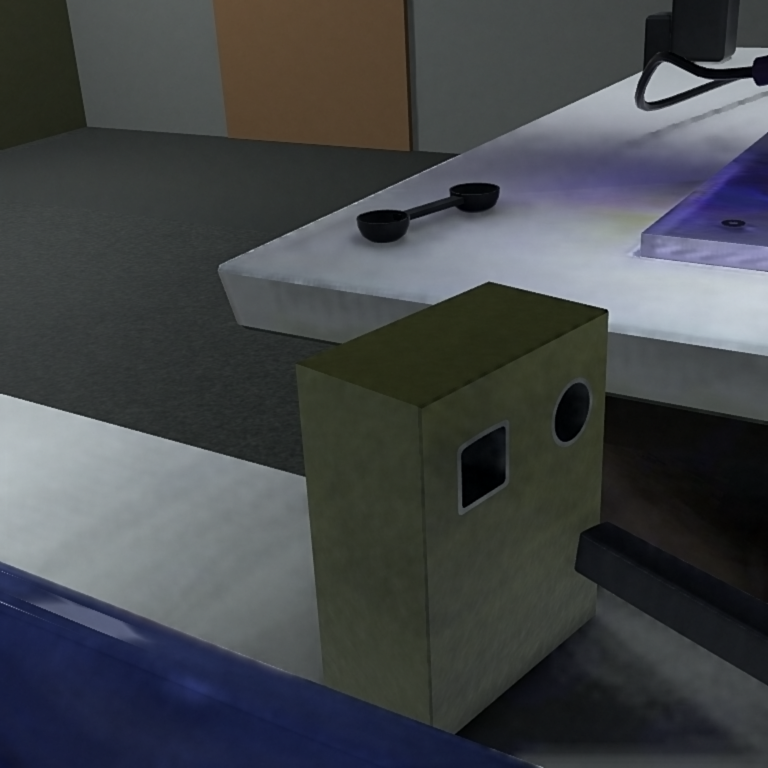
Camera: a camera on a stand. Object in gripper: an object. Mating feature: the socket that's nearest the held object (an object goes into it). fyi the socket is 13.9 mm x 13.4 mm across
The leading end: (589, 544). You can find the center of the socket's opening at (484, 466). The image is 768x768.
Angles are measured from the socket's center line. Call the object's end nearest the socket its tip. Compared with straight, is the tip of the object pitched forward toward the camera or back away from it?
The tip is pitched back away from the camera.

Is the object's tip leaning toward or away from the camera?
It's leaning away from the camera.

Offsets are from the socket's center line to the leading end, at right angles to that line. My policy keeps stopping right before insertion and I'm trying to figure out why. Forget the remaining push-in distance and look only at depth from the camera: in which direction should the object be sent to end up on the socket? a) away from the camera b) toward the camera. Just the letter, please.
b

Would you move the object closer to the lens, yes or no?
Yes

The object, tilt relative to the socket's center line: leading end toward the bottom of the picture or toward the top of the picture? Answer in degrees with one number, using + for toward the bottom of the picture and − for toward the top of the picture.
-6

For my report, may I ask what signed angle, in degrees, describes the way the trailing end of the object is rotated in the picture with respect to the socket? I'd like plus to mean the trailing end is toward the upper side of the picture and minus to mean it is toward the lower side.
-6°

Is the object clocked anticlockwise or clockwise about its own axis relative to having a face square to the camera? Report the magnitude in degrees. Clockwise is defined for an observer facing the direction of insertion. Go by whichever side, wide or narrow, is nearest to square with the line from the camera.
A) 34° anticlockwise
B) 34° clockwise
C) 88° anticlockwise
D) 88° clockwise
A

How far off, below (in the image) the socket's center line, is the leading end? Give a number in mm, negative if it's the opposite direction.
7

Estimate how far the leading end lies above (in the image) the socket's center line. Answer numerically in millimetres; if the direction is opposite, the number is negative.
-7

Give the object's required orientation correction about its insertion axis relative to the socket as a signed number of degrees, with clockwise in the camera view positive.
-7°

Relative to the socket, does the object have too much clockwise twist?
Yes.
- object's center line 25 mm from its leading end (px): (706, 608)
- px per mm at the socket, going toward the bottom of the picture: 5.1
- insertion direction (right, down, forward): [-0.73, -0.25, 0.64]
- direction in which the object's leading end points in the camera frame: [-0.65, -0.33, 0.68]
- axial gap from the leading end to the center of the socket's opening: 24 mm
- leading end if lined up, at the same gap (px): (589, 506)
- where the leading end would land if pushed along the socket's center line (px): (486, 502)
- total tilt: 7°
